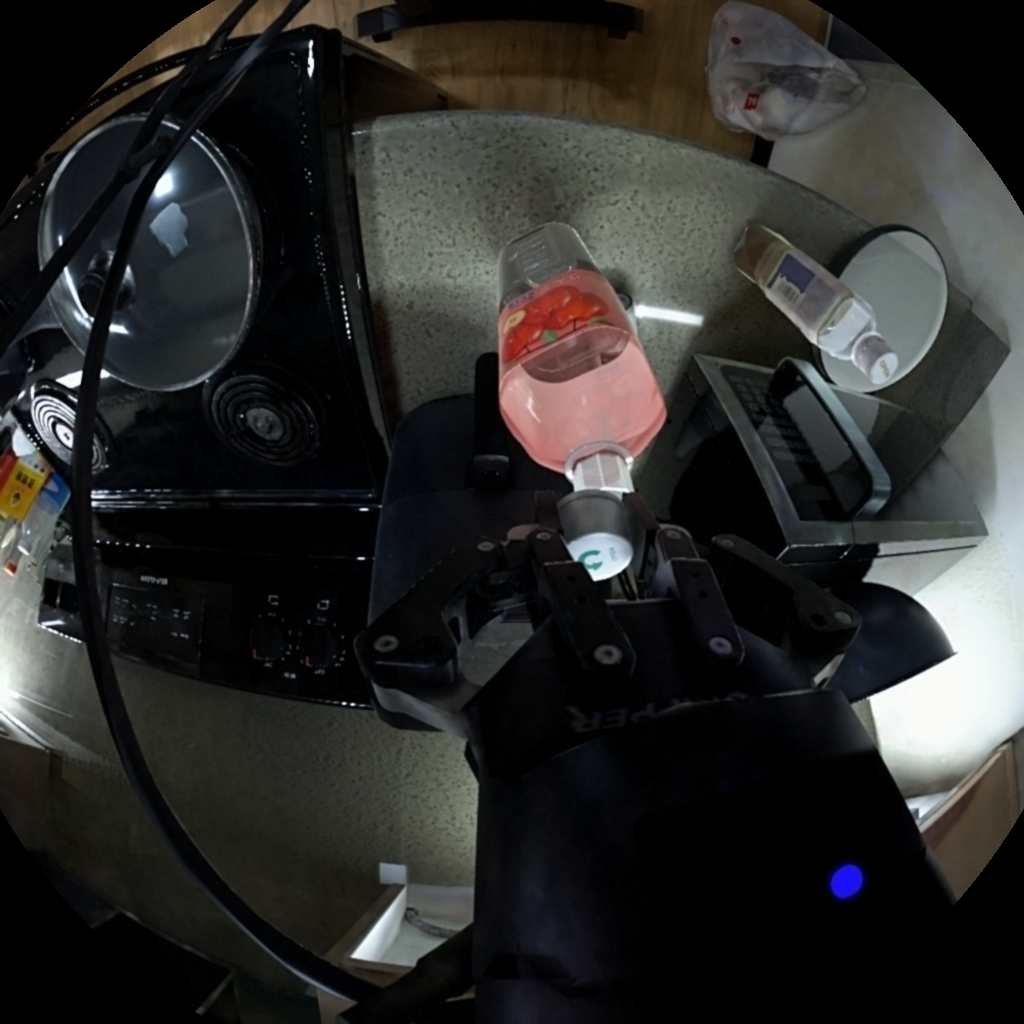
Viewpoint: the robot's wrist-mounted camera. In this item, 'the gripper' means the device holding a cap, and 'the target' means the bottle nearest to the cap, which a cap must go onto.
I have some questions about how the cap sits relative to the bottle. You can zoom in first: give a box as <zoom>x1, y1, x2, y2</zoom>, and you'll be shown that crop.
<zoom>530, 430, 710, 610</zoom>
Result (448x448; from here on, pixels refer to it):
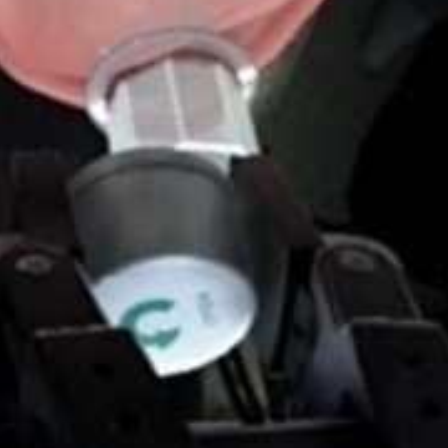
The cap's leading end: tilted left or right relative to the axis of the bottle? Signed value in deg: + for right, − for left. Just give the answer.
-1
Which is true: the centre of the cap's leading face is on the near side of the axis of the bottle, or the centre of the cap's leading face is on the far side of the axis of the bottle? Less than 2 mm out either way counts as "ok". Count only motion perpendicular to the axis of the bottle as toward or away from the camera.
near side
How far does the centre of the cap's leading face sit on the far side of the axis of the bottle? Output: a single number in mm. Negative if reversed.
-4
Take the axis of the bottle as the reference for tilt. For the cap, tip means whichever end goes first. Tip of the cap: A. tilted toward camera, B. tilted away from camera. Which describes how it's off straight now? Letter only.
B
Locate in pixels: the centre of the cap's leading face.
(144, 213)
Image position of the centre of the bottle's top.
(191, 188)
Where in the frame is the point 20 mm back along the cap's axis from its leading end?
(161, 305)
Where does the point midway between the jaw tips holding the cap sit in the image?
(138, 205)
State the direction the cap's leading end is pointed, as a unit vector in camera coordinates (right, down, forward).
[0.00, -0.71, 0.71]
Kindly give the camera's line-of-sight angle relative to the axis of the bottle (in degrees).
55 degrees
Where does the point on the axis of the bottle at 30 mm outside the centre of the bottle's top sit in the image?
(219, 341)
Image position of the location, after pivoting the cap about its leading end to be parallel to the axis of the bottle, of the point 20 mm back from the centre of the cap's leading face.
(160, 317)
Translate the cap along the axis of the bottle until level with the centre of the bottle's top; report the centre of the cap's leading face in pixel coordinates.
(140, 185)
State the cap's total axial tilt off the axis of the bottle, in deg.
10 degrees
